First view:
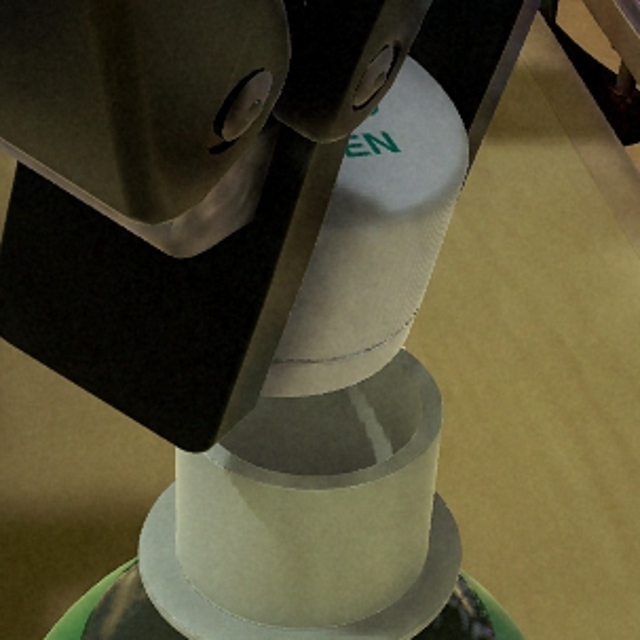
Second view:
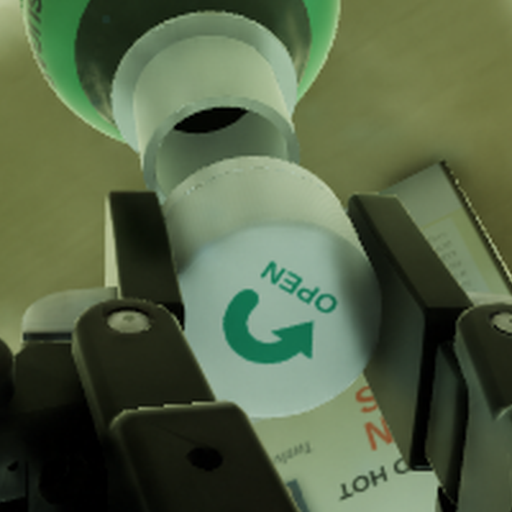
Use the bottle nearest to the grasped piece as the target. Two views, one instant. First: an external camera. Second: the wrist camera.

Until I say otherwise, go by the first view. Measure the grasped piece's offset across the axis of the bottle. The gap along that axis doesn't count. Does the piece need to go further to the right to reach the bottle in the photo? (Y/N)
Y
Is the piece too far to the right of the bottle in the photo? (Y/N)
N
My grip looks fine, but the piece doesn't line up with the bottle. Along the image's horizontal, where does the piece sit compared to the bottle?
To the left of it.
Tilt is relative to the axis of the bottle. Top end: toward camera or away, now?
toward
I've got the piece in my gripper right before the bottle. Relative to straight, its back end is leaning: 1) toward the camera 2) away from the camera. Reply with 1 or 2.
1
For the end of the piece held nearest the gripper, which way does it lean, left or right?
right
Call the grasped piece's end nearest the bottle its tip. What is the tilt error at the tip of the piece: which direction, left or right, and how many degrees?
Left, 12°
